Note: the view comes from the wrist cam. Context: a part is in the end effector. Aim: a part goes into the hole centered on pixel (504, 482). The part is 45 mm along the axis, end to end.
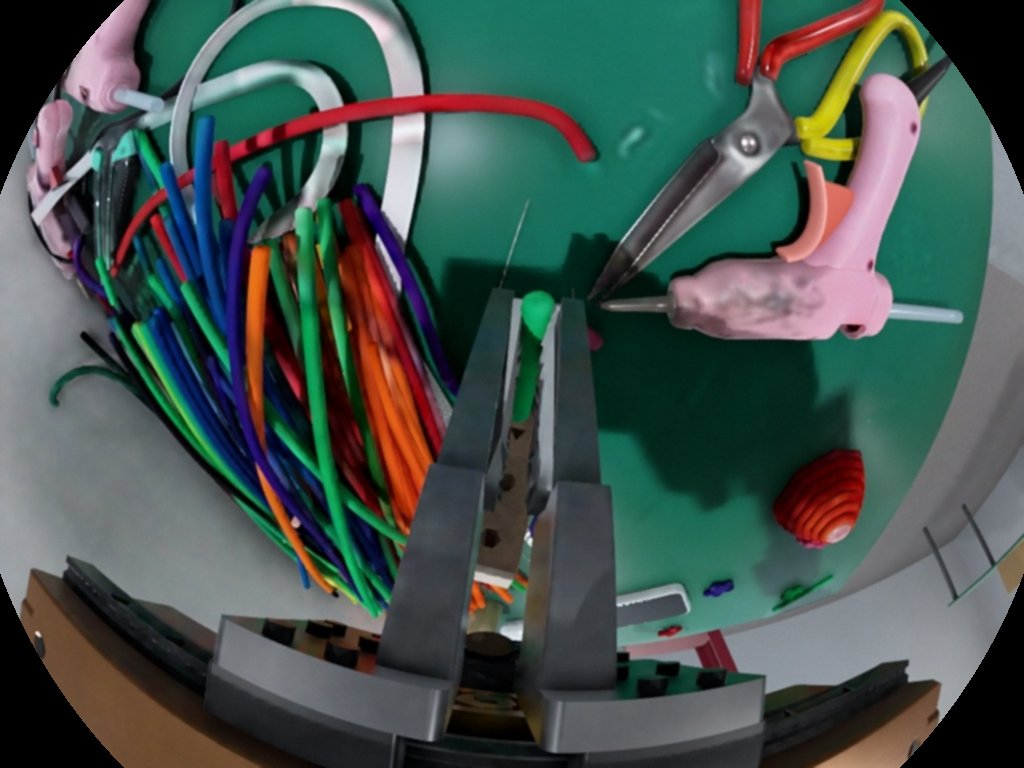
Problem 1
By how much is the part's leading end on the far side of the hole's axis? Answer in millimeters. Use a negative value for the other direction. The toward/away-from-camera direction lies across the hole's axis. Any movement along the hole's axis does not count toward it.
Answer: 9.2
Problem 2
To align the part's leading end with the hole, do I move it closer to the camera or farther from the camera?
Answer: Closer
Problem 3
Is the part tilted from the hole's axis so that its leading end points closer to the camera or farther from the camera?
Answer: Farther
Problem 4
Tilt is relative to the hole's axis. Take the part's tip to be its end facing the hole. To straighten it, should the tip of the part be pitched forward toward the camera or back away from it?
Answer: The tip should be pitched forward toward the camera.
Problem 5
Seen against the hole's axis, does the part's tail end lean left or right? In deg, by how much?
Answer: Left, 0.7 degrees
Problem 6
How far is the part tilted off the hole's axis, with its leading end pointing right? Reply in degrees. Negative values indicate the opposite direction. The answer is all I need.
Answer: 0.7
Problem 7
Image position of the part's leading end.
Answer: (518, 415)
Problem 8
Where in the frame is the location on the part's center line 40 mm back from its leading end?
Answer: (535, 316)
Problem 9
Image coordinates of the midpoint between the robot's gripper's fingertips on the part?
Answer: (533, 324)
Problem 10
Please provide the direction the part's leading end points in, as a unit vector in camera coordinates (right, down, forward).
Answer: [-0.07, 0.55, 0.83]
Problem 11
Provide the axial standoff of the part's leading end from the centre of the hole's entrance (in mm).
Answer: 26.5 mm
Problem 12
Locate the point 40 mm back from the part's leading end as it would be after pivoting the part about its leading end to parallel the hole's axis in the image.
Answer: (540, 304)
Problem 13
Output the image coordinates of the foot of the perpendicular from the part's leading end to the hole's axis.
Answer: (512, 442)
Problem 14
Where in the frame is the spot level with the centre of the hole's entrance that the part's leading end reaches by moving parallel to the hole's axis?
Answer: (509, 458)
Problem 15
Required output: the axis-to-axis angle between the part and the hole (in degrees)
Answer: 5.2 degrees
